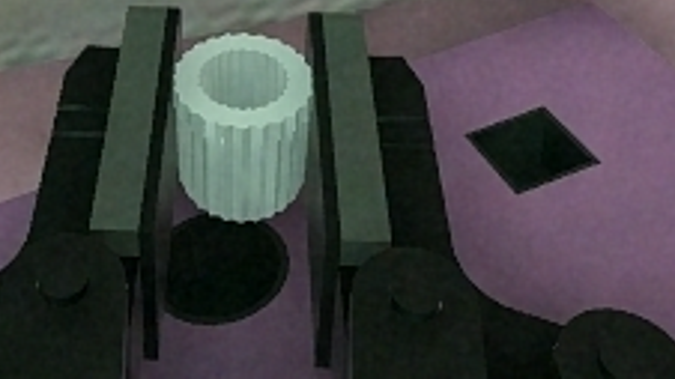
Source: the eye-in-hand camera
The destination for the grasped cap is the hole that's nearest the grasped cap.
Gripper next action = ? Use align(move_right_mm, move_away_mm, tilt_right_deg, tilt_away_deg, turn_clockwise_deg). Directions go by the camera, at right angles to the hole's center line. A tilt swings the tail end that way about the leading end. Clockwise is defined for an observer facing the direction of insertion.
align(-4.9, 0.8, -7, 4, 0)
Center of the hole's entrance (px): [216, 265]
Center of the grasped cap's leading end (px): [241, 180]
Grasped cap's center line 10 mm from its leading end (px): [242, 122]
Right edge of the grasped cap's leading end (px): [301, 176]
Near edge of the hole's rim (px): [224, 316]
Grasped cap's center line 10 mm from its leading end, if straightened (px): [232, 120]
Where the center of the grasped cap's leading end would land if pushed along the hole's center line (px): [253, 263]
